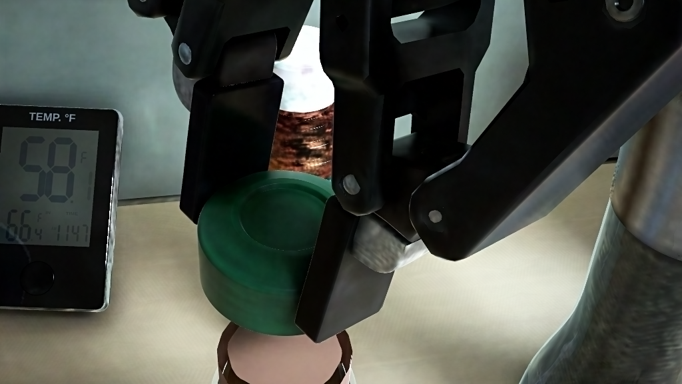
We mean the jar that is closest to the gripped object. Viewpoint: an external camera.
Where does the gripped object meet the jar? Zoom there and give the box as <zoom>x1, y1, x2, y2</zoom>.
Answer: <zoom>120, 134, 370, 384</zoom>
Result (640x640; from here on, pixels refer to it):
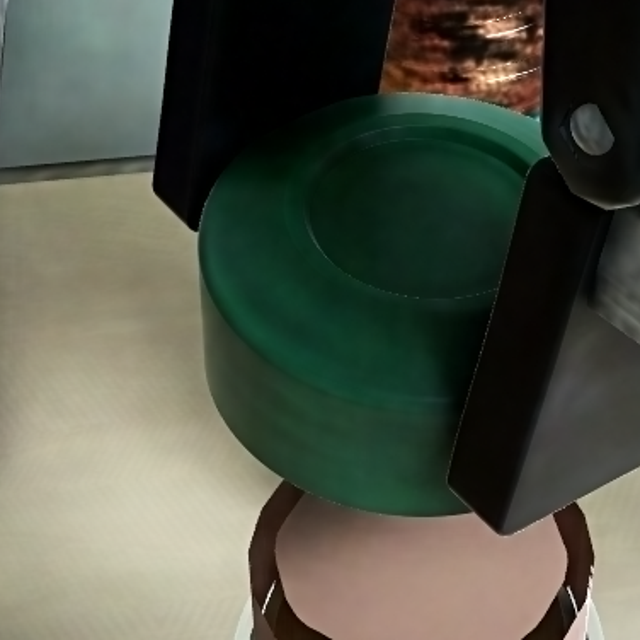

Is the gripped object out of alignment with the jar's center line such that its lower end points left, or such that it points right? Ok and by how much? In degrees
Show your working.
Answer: Lower end at [414, 353]
10 mm back along its center line: [421, 280]
If it were straight, that would be at [415, 280]
The difference has a component of 6.8 px right
At about 10.7 px/mm, that's 6.8 / 10.7 = 0.6 mm
Its back end leans asin(0.6 / 10) = 3° that way, so its lower end points left
Answer: Left, 3 degrees

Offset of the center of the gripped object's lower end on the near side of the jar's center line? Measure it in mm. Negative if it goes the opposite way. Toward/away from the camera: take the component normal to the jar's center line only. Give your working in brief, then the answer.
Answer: Lower end at [414, 353], jar at [422, 547]
Gap along the axis ≈ 24.0 mm
Pushed straight on, it lands at [413, 509]
Its miss has a component of 37.8 px to the far side
Scale that way ≈ 7.76 px/mm
Offset = 37.8 / 7.76 = 4.9 mm
Answer: -4.9
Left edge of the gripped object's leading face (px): [204, 343]
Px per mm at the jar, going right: 9.7
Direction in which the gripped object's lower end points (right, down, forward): [-0.12, 0.75, 0.65]
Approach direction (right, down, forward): [-0.06, 0.75, 0.66]
